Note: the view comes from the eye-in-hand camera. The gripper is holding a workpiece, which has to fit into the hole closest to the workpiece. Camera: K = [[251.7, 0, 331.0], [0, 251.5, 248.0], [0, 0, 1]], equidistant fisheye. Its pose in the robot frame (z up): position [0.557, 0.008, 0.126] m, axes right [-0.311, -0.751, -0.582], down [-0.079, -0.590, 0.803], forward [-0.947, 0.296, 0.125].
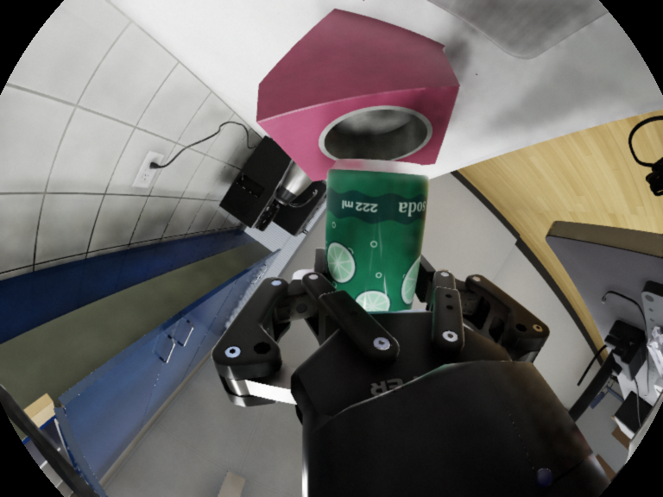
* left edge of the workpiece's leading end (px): (336, 159)
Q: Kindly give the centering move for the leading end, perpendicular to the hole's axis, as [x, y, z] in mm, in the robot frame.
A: [-0.7, -0.5, -0.4]
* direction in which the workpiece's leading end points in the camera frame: [0.03, -0.95, -0.32]
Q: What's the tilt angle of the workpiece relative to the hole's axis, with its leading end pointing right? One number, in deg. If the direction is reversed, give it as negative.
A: +12.0
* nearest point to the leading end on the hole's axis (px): (380, 161)
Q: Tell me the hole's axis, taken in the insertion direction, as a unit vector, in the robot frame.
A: [0.00, 0.68, -0.73]
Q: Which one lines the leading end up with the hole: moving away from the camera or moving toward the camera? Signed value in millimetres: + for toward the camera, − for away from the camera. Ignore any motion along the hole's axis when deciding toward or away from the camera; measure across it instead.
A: -0.7
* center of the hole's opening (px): (376, 140)
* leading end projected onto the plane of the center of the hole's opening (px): (375, 140)
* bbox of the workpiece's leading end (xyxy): [336, 158, 421, 164]
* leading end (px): (378, 161)
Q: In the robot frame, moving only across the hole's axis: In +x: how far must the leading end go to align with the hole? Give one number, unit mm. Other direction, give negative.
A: -0.7
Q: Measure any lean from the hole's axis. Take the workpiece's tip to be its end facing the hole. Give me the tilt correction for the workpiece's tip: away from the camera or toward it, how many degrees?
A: Away from the camera, 23.1°
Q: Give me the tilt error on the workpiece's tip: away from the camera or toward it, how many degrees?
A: Toward the camera, 23.1°
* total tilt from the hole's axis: 25.9°
